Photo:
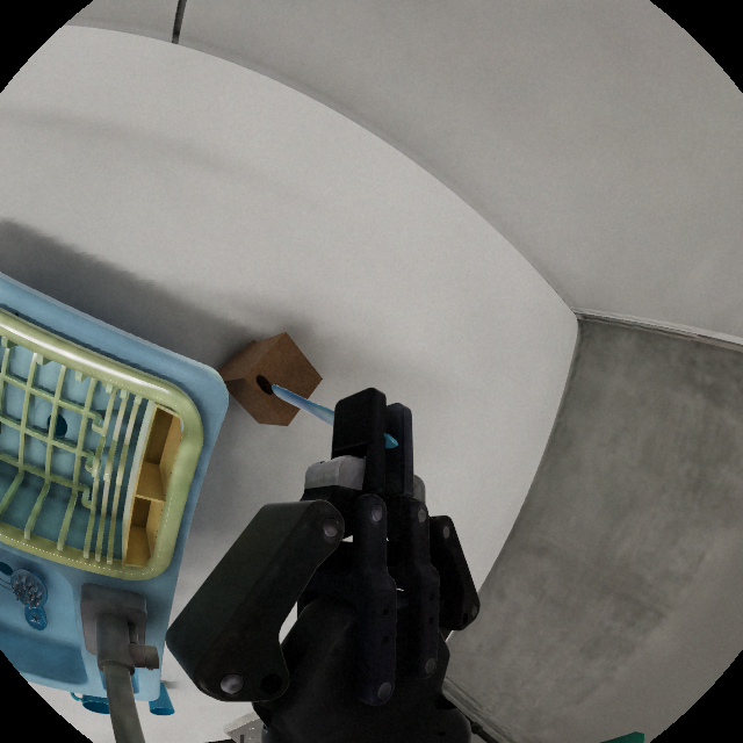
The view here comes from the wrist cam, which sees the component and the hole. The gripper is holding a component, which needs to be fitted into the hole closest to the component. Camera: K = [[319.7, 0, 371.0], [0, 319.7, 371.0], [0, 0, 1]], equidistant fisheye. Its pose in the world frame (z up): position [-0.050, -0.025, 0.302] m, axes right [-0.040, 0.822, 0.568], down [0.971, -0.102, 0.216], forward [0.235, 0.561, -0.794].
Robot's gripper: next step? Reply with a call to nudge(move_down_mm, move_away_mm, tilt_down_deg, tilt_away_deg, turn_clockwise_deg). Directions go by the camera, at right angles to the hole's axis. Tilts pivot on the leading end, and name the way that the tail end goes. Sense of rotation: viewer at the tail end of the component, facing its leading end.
nudge(-3.6, 5.3, -14, 7, 0)

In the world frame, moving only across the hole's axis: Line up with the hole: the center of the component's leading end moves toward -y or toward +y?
+y

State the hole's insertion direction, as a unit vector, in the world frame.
[0.27, -0.24, -0.93]

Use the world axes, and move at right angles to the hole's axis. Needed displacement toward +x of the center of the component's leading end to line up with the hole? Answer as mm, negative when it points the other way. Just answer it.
-2.9

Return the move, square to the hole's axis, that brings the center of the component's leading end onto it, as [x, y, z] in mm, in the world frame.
[-2.9, 5.3, -2.2]
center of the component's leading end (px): [274, 389]
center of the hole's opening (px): [264, 385]
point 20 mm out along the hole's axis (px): [280, 383]
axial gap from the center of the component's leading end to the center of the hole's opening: 20.6 mm
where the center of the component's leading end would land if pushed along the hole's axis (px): [258, 391]
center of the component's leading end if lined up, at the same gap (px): [280, 383]
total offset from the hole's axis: 6.4 mm
